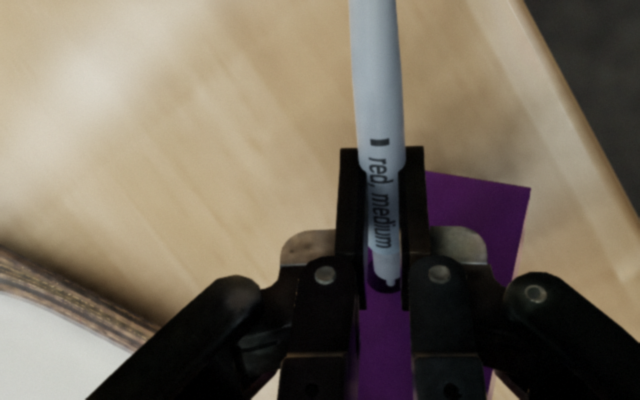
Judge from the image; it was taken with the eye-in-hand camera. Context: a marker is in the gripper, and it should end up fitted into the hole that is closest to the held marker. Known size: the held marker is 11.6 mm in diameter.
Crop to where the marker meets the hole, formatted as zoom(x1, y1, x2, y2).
zoom(310, 190, 460, 340)
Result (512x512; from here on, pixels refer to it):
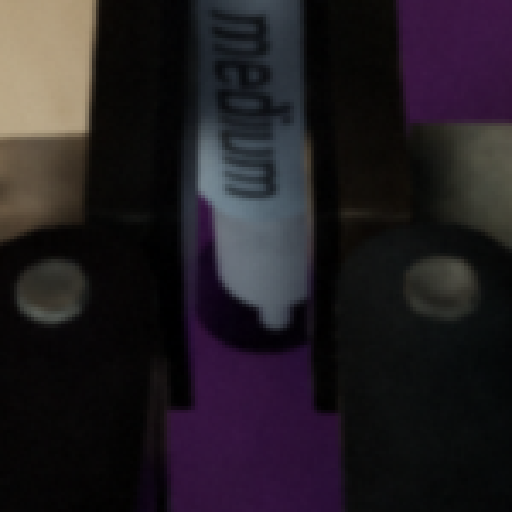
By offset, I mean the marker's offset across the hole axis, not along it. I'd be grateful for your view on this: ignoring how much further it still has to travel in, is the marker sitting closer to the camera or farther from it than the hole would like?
closer
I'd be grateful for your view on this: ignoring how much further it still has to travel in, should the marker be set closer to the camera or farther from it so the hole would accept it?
farther
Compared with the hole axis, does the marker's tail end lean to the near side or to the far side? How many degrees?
far side, 3°
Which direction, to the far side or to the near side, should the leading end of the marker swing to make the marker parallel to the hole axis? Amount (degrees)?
far side, 3°
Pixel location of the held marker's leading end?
(276, 323)
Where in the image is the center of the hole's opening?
(267, 285)
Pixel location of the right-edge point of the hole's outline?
(345, 276)
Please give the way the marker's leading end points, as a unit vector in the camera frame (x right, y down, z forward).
[0.11, 0.66, 0.75]
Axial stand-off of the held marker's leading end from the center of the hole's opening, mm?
0 mm
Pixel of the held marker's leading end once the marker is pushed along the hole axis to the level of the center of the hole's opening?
(276, 324)
